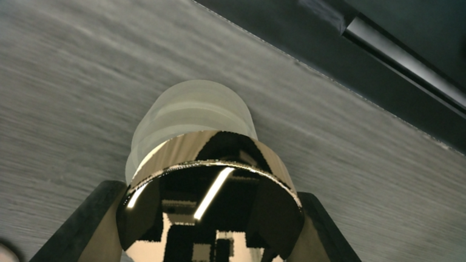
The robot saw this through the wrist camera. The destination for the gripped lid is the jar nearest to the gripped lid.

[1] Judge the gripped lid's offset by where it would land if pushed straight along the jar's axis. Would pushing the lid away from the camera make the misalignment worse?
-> Yes
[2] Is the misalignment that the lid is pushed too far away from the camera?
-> Yes
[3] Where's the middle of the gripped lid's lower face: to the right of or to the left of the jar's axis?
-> right
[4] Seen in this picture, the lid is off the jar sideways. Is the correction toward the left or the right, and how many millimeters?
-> Toward the left, 7.8 mm
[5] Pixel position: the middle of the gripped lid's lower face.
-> (213, 197)
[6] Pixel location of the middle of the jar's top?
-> (193, 182)
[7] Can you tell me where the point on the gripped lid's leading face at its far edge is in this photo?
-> (207, 244)
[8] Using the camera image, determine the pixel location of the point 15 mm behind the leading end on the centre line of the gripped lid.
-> (212, 235)
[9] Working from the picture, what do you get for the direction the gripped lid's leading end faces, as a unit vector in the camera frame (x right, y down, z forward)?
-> [-0.05, -0.49, 0.87]
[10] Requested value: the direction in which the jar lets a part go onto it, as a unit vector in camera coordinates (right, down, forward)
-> [-0.05, -0.49, 0.87]
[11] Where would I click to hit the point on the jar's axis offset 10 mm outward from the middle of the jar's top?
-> (190, 204)
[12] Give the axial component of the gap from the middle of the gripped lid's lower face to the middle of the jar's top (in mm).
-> 4.5 mm
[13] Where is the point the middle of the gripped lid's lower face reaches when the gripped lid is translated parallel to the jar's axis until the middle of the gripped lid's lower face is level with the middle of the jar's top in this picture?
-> (214, 188)
